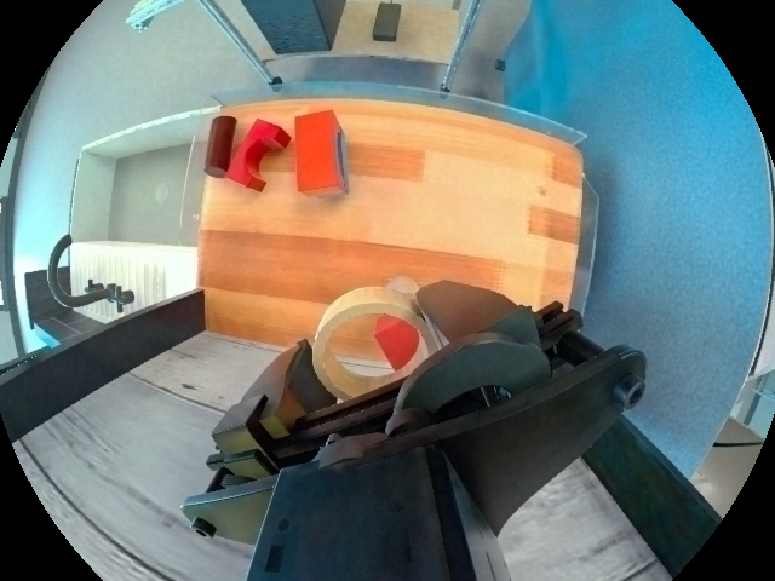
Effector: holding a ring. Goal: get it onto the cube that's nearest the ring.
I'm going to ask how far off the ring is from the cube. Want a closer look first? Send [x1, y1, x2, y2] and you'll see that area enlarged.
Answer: [270, 260, 500, 490]
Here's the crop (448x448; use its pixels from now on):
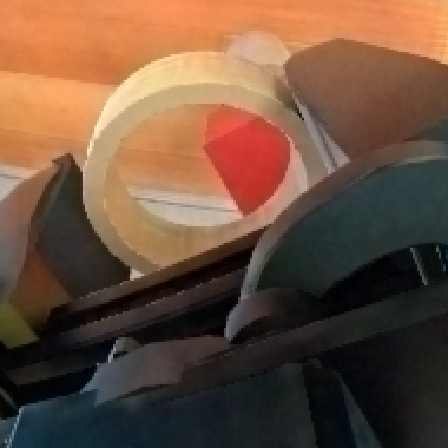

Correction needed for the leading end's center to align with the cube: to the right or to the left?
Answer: right

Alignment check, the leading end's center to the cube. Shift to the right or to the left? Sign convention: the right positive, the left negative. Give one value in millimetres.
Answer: +16

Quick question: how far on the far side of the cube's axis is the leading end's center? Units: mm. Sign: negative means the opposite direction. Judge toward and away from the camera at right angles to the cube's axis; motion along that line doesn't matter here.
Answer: -16

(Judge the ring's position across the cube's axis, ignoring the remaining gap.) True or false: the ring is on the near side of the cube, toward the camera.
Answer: True

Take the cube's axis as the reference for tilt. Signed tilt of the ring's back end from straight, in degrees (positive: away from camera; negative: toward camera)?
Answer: +9.7°
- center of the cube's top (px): (280, 169)
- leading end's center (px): (203, 154)
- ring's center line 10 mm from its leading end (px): (204, 182)
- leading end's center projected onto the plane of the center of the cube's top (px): (210, 111)
